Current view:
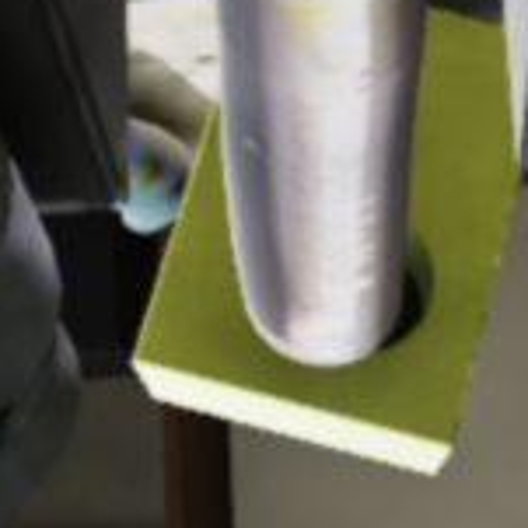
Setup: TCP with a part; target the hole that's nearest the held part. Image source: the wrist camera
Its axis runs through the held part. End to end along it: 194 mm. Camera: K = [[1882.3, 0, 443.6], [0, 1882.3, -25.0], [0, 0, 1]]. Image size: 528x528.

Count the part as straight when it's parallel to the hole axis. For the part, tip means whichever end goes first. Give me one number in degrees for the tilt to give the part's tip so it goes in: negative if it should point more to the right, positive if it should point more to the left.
+2°
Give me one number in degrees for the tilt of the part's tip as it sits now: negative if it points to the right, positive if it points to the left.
-2°
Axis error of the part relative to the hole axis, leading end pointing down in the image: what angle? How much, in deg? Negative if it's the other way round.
9
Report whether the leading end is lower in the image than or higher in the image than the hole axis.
Lower
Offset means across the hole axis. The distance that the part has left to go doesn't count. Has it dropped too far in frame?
Yes
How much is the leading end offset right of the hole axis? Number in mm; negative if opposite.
-4
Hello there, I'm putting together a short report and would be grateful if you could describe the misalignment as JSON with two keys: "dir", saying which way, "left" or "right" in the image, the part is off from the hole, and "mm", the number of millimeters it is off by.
{"dir": "left", "mm": 4}
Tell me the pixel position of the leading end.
[324, 293]
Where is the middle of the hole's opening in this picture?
[354, 274]
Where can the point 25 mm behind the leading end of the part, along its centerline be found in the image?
[320, 213]
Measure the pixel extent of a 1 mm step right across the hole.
7.9
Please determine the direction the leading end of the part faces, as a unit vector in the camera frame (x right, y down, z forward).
[-0.04, 0.48, 0.88]
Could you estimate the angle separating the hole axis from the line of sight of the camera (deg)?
11
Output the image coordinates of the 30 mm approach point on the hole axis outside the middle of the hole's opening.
[360, 224]
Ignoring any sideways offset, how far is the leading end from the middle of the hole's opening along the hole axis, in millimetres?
Hard to tell when looking along the axis: roughly 0 to 24 mm. A look from the side would help.
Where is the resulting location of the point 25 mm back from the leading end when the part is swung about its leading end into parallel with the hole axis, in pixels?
[326, 251]
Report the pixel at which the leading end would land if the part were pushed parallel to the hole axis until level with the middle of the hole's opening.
[323, 317]
